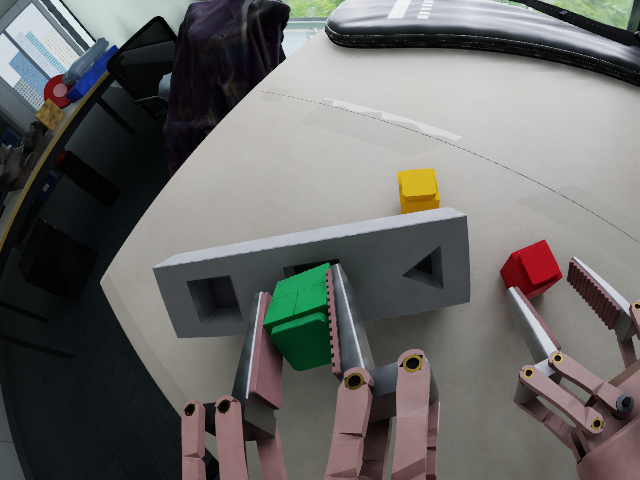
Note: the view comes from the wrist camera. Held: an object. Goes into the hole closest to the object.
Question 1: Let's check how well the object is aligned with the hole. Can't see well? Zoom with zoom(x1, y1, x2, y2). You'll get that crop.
zoom(210, 220, 380, 390)
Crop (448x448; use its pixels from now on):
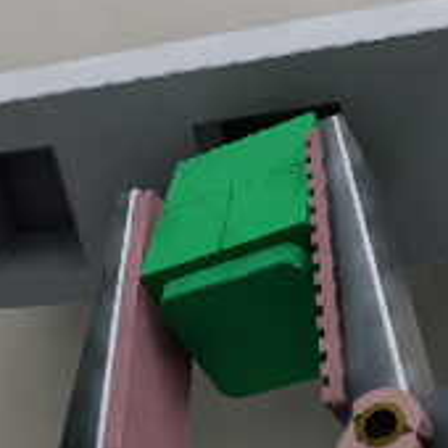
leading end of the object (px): (276, 197)
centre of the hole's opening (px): (278, 182)
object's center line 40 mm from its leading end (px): (260, 324)
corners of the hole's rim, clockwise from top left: (191, 124), (338, 101), (363, 237), (223, 255)
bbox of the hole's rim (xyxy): [191, 101, 363, 255]
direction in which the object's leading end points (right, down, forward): [0.06, -0.39, 0.92]
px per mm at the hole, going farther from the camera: 4.1
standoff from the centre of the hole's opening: 7.6 mm
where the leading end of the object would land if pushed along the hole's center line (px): (280, 183)
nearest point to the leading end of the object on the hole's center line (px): (275, 196)
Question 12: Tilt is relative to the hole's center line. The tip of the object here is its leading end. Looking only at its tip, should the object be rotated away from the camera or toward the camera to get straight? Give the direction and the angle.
Away from the camera, 8°
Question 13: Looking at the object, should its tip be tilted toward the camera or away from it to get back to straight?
away
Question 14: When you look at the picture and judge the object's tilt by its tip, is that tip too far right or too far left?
The tip is too far left.
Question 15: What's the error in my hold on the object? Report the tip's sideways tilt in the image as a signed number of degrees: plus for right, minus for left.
-4°
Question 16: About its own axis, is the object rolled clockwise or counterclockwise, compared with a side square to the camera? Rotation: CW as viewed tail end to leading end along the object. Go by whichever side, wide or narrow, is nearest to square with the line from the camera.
counterclockwise
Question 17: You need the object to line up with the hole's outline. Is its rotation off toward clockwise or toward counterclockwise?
It's off toward counterclockwise.
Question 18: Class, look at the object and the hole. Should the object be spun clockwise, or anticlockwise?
clockwise
